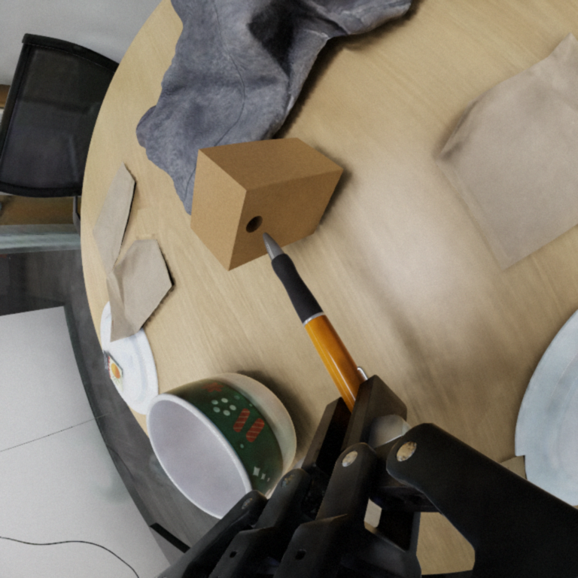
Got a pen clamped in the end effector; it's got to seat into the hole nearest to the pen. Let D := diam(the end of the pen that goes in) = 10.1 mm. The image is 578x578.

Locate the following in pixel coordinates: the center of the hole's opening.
(254, 224)
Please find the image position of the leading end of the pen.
(264, 233)
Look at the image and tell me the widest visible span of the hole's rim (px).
21 px
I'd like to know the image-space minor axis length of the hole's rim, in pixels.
11 px
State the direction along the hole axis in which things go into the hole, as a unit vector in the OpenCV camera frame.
[-0.66, -0.69, 0.31]
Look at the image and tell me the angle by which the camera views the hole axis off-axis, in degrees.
58°
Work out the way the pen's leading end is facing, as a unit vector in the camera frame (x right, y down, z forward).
[-0.45, -0.80, 0.40]
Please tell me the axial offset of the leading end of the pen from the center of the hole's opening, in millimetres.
8.4 mm
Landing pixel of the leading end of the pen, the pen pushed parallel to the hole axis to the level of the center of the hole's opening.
(254, 224)
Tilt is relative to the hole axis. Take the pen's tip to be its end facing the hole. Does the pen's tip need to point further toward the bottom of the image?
Yes
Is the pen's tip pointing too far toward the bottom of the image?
No
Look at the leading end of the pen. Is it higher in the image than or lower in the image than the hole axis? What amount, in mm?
Higher, 0.1 mm
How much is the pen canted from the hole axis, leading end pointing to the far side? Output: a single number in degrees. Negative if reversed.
7
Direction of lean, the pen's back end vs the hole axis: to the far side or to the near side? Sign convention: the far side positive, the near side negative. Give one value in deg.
-7
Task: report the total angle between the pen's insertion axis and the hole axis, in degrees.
14°
